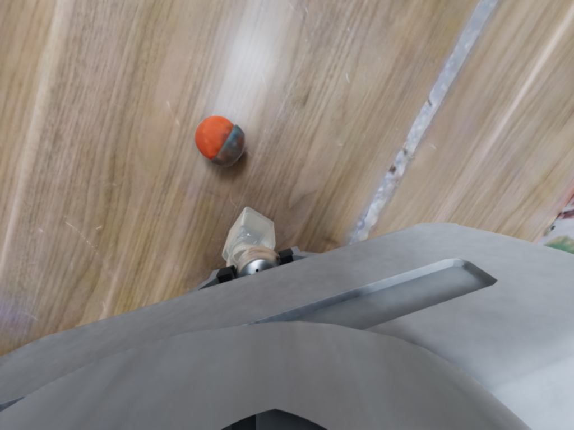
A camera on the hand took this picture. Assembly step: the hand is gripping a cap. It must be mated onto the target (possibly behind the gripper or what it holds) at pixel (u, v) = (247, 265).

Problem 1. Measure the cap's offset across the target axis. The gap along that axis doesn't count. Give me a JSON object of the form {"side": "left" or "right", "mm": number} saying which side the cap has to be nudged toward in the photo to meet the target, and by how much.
{"side": "left", "mm": 9}

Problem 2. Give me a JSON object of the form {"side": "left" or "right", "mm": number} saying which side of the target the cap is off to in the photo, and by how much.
{"side": "right", "mm": 9}

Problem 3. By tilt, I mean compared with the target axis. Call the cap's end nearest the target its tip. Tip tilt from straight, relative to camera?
7° away from the camera.
